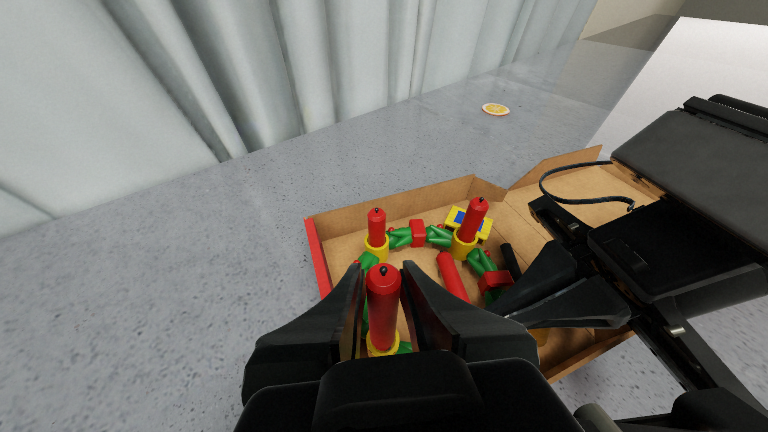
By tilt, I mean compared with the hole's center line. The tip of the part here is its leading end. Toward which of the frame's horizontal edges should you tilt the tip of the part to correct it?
Toward the top edge
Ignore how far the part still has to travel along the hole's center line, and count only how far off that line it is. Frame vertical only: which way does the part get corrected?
Toward the top
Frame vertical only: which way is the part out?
Toward the bottom
